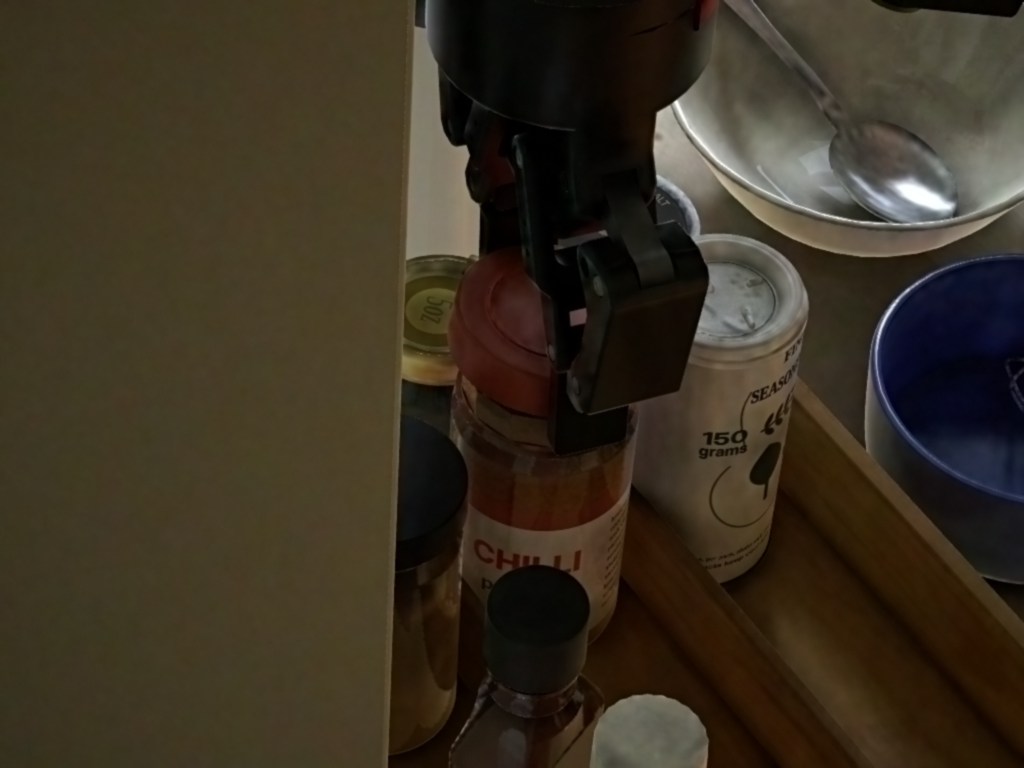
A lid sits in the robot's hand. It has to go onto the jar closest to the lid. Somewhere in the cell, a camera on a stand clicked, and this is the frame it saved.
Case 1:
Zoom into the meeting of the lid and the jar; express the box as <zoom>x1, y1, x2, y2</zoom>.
<zoom>370, 240, 680, 550</zoom>
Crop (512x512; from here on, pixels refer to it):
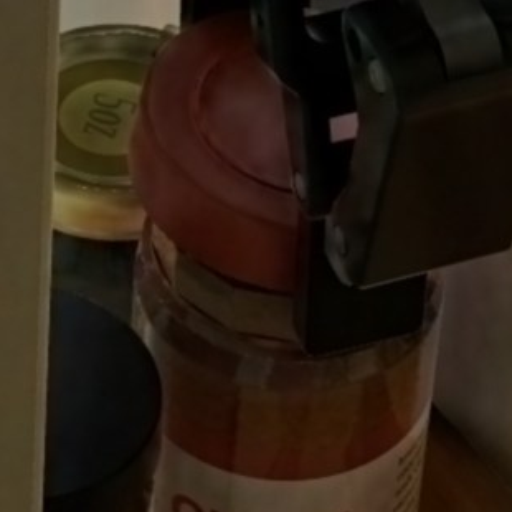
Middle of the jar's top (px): x=296, y=192
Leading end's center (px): x=286, y=176
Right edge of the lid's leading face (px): x=445, y=203
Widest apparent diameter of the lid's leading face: 322 px
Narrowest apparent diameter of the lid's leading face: 223 px
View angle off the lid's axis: 46°
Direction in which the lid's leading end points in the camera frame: [-0.18, 0.69, 0.70]
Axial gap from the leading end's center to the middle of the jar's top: 5 mm
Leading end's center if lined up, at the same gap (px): x=298, y=172
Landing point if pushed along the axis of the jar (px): x=285, y=196
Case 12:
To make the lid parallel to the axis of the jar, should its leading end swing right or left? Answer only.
Right
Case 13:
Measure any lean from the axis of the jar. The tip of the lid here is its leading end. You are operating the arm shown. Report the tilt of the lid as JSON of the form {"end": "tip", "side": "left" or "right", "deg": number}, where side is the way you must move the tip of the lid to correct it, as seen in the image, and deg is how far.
{"end": "tip", "side": "right", "deg": 8}
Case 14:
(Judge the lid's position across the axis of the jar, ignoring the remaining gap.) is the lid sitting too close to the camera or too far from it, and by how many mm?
too close to the camera, 1 mm
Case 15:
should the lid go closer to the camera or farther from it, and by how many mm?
farther from the camera, 1 mm
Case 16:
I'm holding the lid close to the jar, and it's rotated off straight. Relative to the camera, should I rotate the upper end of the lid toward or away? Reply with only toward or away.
toward
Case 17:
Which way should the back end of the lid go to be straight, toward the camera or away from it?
Toward the camera, by 3°.
